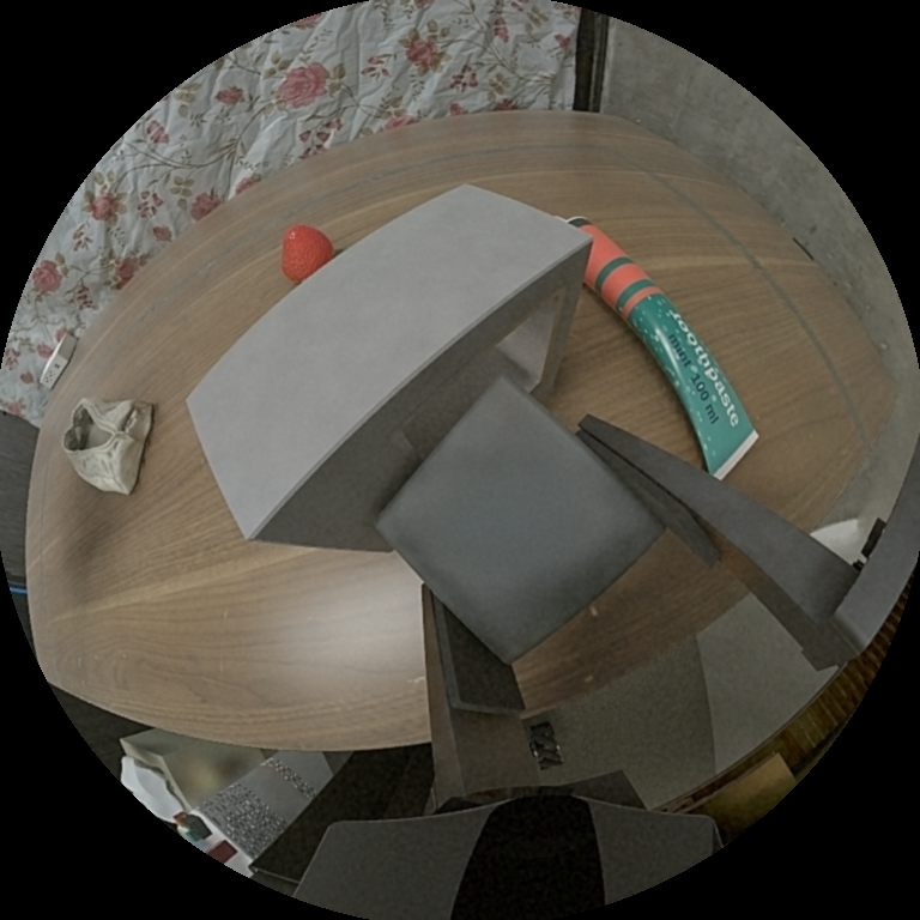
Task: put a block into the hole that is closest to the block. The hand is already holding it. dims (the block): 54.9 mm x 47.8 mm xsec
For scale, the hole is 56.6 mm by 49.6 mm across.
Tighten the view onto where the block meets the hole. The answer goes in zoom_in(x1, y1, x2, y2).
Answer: zoom_in(200, 190, 710, 700)
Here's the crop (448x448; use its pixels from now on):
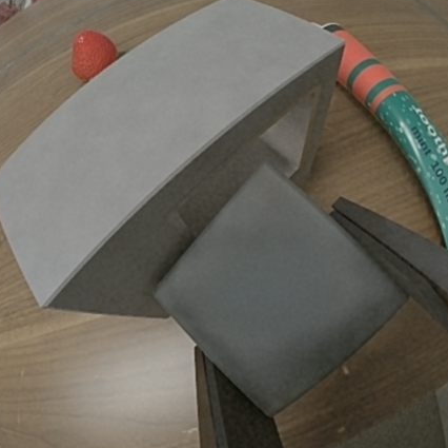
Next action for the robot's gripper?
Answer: Twist the block 20° clockwise, as seen from its tail end. Move the block 19.9 mm toward the top of the picture and 6.6 mm nearer to the camera. Then push it straight in.
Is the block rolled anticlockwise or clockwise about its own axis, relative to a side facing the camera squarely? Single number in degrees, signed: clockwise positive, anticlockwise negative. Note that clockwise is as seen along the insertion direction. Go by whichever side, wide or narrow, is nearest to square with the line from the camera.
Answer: -12
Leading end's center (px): [228, 232]
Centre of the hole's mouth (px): [255, 182]
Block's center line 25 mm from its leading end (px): [277, 280]
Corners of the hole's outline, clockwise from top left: [176, 211], [315, 90], [298, 168], [208, 256]
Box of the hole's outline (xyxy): [176, 90, 315, 256]
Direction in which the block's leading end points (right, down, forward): [-0.69, -0.68, 0.25]
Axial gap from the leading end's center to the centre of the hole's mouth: 2.7 mm
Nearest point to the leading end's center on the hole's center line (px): [261, 187]
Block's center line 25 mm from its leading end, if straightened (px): [278, 279]
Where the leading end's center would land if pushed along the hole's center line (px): [223, 227]
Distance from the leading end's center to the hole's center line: 21.0 mm
